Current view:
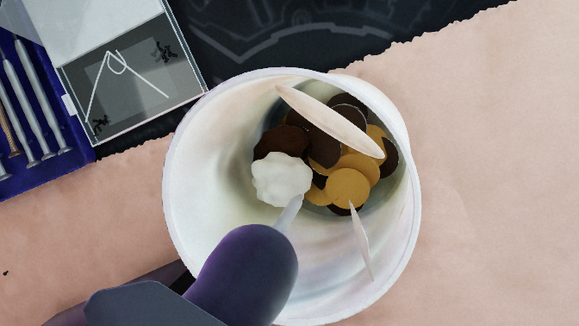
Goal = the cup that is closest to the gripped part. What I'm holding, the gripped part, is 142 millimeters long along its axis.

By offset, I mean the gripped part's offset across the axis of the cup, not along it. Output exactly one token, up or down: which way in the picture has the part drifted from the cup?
up

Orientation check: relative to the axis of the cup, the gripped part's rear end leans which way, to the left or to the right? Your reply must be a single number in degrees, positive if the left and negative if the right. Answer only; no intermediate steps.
-2

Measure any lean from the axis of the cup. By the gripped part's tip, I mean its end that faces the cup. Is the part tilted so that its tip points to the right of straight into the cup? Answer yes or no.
no

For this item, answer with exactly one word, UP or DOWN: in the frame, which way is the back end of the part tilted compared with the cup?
DOWN

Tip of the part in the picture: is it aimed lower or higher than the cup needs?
higher

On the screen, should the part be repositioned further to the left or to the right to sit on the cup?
It should be repositioned further to the left.
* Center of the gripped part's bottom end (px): [300, 195]
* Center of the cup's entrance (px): [285, 202]
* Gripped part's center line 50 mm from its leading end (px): [265, 252]
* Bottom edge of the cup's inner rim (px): [285, 321]
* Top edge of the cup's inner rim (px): [284, 73]
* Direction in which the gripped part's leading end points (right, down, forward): [0.18, -0.21, 0.96]
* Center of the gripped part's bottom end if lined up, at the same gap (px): [276, 211]
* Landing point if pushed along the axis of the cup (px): [308, 186]
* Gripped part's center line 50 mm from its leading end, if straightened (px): [257, 245]
